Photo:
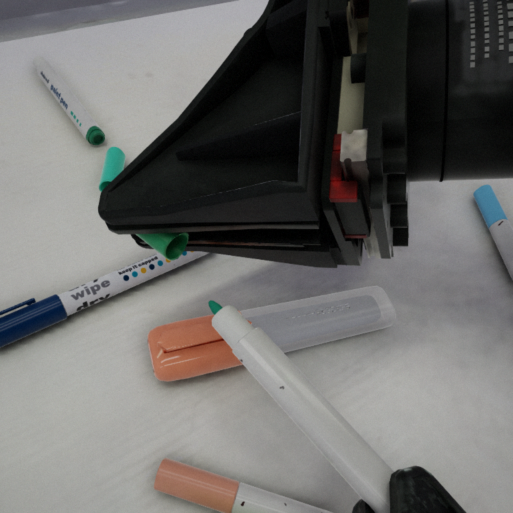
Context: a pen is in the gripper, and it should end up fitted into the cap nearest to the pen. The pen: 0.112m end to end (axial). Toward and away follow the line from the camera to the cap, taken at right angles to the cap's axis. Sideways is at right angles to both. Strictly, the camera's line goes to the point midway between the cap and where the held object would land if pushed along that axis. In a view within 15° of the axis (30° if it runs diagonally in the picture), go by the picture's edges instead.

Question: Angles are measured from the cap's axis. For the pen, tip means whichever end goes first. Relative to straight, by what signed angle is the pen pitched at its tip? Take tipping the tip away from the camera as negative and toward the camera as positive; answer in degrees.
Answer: +5°
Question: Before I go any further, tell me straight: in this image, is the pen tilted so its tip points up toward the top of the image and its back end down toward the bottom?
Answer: Yes
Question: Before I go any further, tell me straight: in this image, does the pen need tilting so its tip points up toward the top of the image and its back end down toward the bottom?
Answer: No
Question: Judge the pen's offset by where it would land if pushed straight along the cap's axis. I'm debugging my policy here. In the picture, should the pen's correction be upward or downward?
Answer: Upward
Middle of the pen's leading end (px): [209, 301]
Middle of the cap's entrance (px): [176, 246]
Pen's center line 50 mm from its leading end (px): [315, 417]
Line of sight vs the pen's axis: 70°
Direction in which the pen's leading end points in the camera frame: [-0.66, -0.66, 0.35]
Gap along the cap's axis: 23 mm
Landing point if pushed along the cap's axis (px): [163, 264]
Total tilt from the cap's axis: 10°
